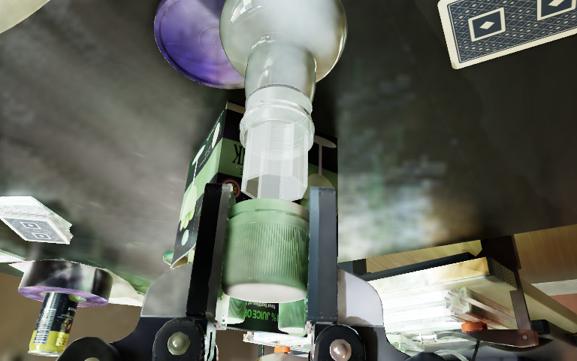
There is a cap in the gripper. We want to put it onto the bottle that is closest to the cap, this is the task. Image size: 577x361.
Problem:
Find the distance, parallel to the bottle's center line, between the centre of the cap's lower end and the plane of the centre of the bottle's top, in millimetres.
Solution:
8.3 mm
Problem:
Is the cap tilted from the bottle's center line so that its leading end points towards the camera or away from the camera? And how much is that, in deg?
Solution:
towards, 1°
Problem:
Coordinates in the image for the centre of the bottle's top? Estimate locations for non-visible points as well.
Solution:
[273, 188]
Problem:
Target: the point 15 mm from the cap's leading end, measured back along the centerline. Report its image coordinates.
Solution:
[267, 265]
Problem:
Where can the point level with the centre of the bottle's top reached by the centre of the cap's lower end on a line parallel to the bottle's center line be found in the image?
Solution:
[272, 191]
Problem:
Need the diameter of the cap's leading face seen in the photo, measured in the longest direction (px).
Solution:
84 px
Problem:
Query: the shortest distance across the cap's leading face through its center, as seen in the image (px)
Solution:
34 px
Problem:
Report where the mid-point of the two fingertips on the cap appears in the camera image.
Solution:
[271, 198]
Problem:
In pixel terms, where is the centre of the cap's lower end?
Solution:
[270, 216]
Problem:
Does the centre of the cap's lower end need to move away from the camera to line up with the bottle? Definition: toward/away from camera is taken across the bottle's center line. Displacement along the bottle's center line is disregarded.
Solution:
no
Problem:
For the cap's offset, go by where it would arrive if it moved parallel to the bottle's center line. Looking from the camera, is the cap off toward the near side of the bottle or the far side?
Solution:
Far side
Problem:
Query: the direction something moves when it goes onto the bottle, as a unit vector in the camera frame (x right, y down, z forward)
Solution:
[0.04, -0.87, 0.49]
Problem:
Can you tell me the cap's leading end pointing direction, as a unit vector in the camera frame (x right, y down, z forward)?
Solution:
[0.04, -0.88, 0.48]
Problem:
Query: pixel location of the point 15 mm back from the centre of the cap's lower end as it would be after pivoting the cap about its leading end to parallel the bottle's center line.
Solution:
[267, 265]
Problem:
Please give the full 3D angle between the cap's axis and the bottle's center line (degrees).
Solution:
1°
